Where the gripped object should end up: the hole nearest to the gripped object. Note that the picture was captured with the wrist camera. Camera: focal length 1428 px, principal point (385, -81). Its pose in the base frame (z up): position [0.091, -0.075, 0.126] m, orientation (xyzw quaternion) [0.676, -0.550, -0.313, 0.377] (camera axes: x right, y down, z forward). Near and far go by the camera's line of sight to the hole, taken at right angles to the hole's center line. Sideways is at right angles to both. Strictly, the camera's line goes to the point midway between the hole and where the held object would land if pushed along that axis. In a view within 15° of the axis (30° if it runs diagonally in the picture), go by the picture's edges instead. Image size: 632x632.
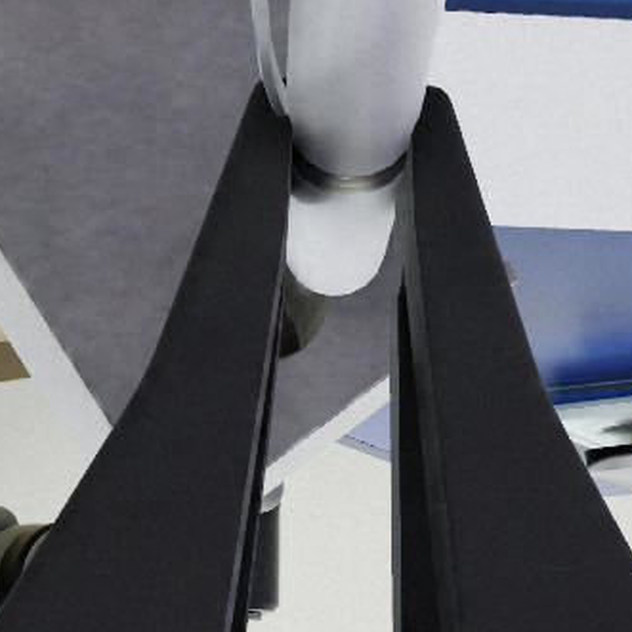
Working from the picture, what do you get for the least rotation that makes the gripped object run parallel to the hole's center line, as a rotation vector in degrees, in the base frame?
[0, 3, -8]

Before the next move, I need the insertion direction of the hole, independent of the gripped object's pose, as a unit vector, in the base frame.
[-1.00, 0.00, 0.00]

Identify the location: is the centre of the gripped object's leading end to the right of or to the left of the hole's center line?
Right

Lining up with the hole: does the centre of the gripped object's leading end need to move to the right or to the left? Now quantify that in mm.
Left, 4 mm

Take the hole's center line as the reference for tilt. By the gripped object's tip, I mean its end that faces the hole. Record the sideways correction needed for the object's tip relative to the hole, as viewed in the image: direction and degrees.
Left, 6°

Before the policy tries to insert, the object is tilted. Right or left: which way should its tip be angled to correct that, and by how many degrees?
Left, 6 degrees

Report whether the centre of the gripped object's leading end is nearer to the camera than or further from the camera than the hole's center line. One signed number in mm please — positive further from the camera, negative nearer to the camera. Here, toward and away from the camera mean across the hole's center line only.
2

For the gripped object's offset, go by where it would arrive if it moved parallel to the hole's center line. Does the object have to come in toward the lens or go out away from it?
in

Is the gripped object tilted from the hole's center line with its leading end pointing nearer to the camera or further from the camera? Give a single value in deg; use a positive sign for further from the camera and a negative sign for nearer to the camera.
6

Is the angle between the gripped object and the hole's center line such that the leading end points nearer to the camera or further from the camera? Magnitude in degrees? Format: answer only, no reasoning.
Further, 6°

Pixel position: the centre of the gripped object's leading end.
(334, 244)

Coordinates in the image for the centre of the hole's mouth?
(267, 297)

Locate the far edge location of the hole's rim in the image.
(294, 243)

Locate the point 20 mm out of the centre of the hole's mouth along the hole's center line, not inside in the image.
(290, 245)

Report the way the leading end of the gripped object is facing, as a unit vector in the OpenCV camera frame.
[-0.06, 0.47, 0.88]

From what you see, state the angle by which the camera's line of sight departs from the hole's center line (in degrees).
18°

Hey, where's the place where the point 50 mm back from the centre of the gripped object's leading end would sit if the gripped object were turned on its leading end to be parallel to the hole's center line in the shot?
(435, 53)

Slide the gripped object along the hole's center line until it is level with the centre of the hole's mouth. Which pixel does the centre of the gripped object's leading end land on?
(306, 298)
